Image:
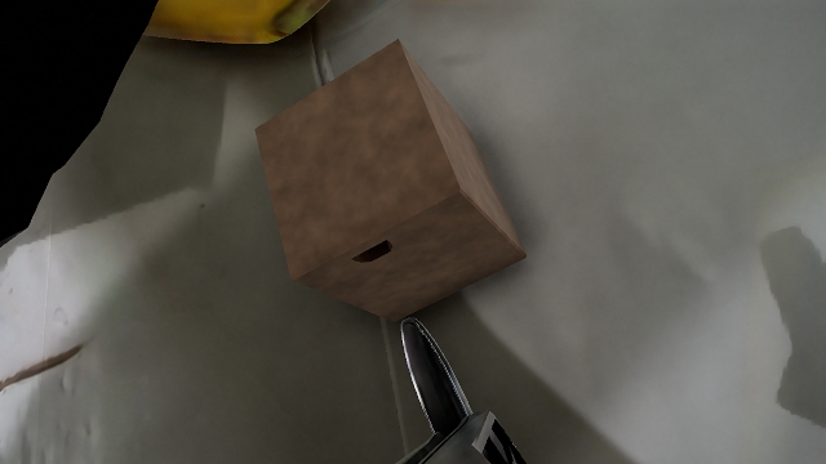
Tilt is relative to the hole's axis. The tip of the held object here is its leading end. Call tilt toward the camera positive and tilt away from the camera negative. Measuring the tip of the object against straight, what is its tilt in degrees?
+7°

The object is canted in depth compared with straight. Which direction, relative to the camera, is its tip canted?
Toward the camera

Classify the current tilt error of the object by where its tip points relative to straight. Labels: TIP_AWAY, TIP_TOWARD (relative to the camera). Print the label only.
TIP_TOWARD

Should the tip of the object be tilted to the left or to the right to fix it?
The tip should be tilted to the right.

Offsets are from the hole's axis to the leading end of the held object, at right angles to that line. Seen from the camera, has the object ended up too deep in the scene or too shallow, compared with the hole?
Too shallow

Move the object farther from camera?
Yes

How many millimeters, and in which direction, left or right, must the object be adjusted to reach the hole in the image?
2.5 mm, left

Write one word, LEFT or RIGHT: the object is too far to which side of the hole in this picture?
RIGHT

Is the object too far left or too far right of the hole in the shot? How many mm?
Right, 2.5 mm
